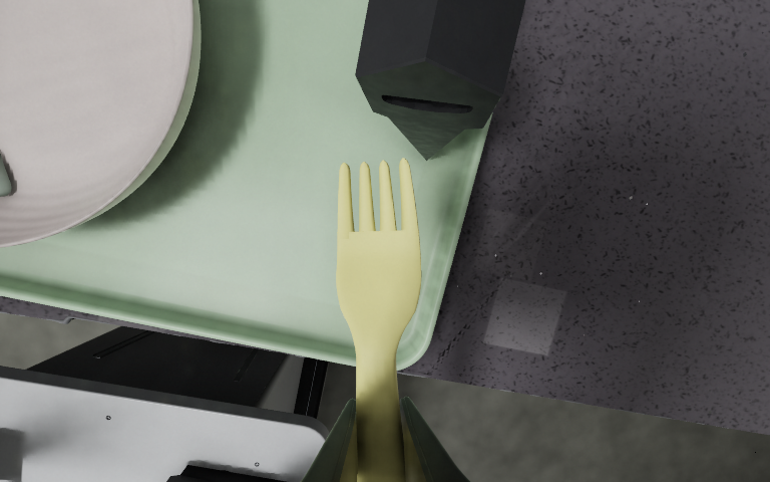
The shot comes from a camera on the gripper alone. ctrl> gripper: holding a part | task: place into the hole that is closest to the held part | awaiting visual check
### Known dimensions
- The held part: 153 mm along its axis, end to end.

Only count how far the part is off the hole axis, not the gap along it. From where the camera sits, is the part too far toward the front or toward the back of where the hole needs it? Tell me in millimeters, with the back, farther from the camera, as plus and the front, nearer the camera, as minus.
-6.8 mm
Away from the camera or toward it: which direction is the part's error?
Toward the camera.
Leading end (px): (374, 161)
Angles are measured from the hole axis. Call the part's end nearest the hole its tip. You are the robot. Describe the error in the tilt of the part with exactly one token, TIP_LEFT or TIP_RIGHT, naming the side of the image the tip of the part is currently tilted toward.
TIP_LEFT
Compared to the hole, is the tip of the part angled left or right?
Left.
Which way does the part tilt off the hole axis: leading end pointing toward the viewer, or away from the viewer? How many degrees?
Toward, 1 degree
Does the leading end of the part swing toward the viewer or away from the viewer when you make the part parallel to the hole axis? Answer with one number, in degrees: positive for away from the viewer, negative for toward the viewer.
1
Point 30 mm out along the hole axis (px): (406, 198)
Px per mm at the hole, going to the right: 3.1
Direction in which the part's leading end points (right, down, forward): [-0.04, -0.99, -0.12]
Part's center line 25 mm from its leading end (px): (377, 243)
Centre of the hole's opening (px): (425, 105)
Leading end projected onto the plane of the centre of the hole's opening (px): (388, 87)
